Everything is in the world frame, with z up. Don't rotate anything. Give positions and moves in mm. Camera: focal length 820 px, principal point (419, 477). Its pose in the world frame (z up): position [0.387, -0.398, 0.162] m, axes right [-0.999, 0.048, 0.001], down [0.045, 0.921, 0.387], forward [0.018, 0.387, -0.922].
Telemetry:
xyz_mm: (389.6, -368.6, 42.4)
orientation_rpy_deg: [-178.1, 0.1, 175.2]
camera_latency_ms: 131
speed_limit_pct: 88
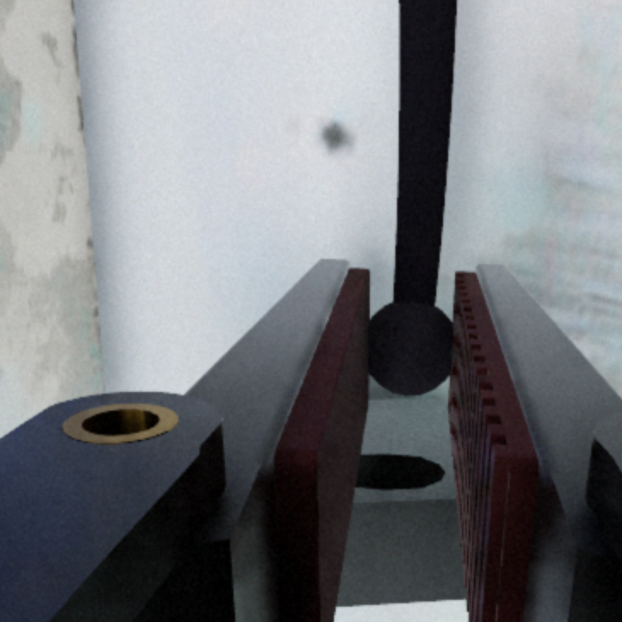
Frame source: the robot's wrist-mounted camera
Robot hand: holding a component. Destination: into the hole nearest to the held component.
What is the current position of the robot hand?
(389.6, -368.6, 42.4)
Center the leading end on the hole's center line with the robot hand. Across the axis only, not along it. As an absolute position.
(393.1, -368.9, 40.4)
